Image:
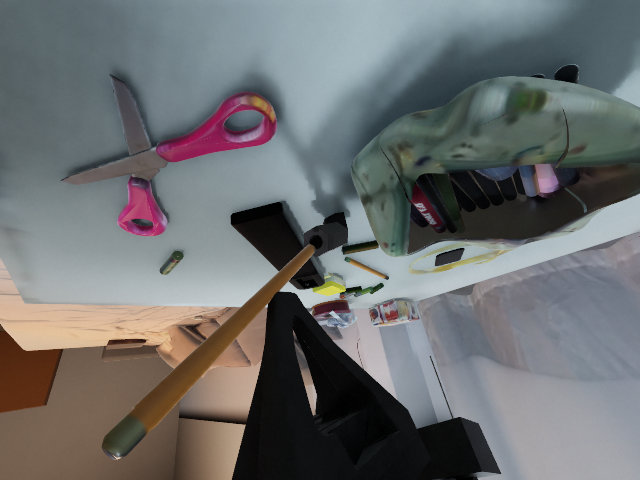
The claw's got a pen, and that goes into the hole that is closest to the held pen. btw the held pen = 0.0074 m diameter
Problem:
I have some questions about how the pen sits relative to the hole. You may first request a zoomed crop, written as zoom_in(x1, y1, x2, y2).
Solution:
zoom_in(260, 190, 360, 290)
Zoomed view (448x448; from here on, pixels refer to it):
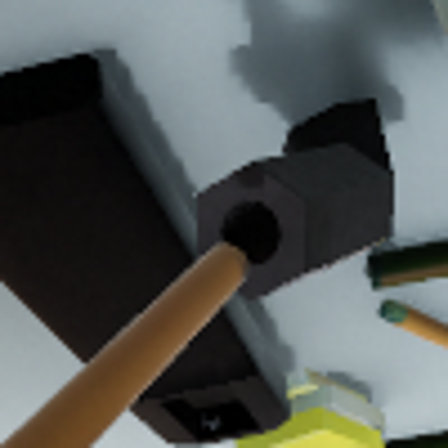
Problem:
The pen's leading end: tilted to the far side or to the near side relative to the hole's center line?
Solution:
far side
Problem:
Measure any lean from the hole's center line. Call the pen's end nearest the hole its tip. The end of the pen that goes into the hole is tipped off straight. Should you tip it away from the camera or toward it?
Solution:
toward
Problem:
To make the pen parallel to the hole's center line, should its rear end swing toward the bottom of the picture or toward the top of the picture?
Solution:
up
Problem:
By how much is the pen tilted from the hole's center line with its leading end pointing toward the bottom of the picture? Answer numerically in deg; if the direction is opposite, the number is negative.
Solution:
-12
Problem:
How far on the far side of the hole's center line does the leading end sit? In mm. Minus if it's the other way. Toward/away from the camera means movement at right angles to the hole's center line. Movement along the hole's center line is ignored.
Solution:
-0.3
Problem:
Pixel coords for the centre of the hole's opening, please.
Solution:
(250, 232)
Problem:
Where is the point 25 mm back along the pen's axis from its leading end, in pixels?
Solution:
(171, 321)
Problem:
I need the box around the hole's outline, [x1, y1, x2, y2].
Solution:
[221, 199, 280, 265]
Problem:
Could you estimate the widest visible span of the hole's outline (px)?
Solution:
67 px
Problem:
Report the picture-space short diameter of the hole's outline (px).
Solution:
58 px
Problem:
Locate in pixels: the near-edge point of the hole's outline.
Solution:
(278, 223)
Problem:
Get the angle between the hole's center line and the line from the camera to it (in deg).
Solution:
29°
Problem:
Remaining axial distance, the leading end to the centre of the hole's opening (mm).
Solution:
10.6 mm
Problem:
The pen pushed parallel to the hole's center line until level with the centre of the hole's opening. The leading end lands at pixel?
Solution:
(258, 252)
